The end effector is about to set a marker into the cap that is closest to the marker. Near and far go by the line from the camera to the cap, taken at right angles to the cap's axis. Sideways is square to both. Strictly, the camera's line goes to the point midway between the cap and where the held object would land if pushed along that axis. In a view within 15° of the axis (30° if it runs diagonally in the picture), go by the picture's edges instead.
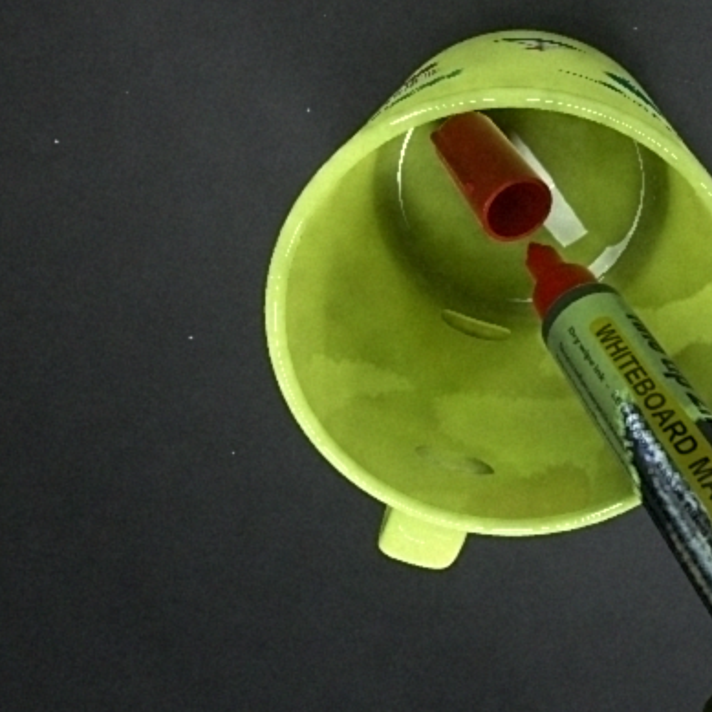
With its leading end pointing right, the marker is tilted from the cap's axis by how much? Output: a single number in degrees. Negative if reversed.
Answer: 1

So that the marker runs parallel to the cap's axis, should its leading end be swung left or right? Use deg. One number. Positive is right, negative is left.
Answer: -1

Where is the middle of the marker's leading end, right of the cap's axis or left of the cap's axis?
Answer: Left

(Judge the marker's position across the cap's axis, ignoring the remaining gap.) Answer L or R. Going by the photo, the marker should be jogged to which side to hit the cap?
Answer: R

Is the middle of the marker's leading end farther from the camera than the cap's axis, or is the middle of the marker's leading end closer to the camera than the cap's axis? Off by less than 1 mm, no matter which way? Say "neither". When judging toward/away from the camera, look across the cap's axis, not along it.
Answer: neither

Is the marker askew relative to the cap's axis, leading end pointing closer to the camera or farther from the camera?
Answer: Farther

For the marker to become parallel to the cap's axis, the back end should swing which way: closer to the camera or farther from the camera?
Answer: Farther

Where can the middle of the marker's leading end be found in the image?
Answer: (530, 244)

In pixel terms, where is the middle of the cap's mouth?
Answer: (517, 210)

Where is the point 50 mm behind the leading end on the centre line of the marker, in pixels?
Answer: (637, 398)

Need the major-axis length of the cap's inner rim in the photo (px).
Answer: 65 px

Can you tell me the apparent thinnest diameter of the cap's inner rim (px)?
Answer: 48 px

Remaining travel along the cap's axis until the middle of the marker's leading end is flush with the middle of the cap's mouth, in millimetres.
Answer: 10.9 mm

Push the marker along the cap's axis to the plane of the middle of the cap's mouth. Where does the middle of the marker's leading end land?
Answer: (511, 217)

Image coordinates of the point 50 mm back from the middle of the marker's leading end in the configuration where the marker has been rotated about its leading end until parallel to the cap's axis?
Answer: (648, 404)
